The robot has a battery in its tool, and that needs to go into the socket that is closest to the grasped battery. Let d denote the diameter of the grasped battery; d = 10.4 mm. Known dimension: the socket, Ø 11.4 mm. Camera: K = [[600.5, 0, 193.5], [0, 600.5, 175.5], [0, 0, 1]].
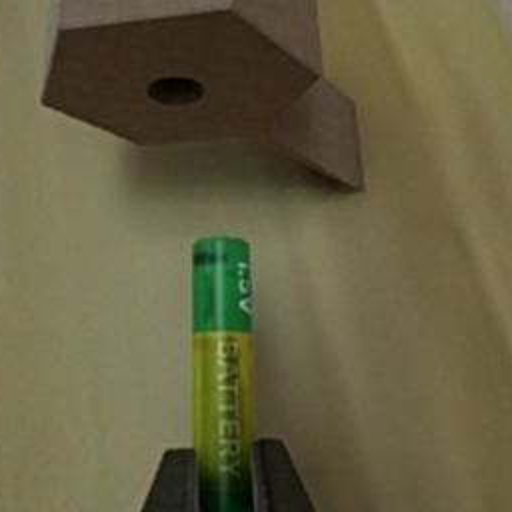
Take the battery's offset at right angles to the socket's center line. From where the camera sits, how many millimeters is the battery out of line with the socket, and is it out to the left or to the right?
8.0 mm, to the right
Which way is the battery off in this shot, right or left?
It's off to the right.
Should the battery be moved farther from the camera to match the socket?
No
